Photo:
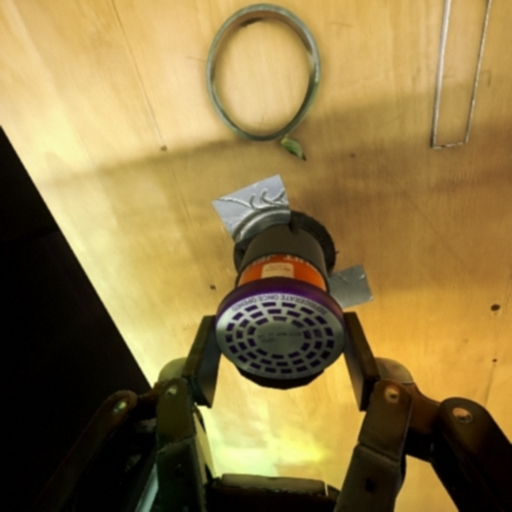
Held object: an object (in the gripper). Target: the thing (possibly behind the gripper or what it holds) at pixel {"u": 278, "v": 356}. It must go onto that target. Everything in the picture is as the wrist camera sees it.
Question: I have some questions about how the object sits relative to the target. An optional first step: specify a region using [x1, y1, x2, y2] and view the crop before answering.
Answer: [130, 100, 430, 400]
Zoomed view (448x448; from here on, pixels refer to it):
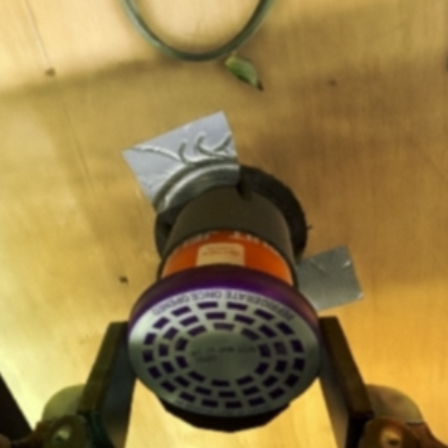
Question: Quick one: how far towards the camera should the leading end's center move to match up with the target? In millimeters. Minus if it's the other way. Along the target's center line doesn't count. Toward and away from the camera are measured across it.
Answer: -31.3
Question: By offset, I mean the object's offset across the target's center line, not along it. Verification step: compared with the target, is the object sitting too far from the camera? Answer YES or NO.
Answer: NO
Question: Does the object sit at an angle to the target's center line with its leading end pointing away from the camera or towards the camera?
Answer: towards
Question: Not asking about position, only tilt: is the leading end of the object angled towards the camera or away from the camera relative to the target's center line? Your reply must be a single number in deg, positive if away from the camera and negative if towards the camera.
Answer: -7
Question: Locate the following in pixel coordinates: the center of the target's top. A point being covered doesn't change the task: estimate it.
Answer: (221, 383)
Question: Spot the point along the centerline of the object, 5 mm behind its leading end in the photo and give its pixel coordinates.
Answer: (222, 350)
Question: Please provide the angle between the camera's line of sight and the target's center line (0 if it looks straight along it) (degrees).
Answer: 47 deg
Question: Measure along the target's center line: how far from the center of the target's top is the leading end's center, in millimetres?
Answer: 9.4 mm
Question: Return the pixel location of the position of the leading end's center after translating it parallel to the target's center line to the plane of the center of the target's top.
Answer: (223, 321)
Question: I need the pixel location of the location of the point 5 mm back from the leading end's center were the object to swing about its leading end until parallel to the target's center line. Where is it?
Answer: (222, 348)
